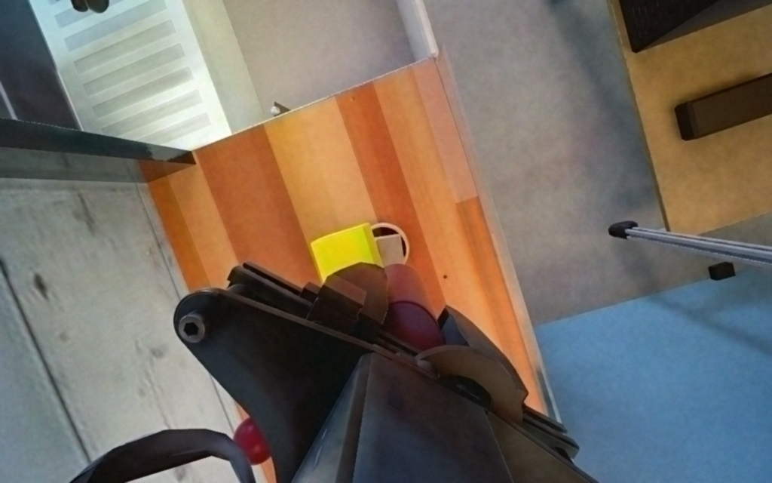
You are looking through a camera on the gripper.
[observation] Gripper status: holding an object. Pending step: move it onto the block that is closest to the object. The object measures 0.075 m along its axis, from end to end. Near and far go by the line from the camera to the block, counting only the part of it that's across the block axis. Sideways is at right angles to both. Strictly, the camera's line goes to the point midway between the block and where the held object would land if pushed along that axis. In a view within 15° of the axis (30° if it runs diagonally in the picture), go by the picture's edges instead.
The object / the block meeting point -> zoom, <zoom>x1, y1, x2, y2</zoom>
<zoom>230, 170, 510, 450</zoom>
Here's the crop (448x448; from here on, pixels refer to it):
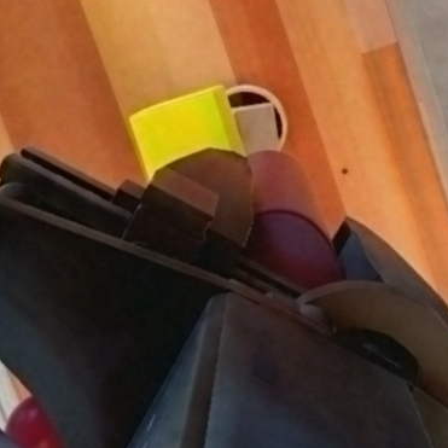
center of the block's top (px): (198, 192)
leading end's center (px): (268, 191)
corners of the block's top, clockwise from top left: (126, 116), (212, 90), (269, 267), (185, 290)
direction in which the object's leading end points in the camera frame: [0.02, -0.13, 0.99]
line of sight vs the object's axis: 15 degrees
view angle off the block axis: 18 degrees
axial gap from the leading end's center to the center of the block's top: 2.9 mm
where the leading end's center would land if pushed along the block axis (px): (268, 189)

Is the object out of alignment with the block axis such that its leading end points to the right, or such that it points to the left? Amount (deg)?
3 degrees left

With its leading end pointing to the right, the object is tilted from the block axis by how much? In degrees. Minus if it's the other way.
-3

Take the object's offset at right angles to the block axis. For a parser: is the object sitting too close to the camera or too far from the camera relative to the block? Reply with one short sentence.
It is too close to the camera.

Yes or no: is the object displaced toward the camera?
Yes
